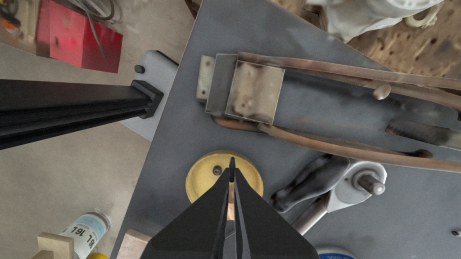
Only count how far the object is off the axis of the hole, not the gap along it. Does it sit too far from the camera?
No.
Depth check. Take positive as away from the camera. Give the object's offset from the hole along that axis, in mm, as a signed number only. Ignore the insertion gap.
-3.2
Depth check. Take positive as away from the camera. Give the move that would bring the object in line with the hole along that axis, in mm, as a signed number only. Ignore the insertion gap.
+3.2
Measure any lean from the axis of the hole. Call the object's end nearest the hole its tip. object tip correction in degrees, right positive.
8
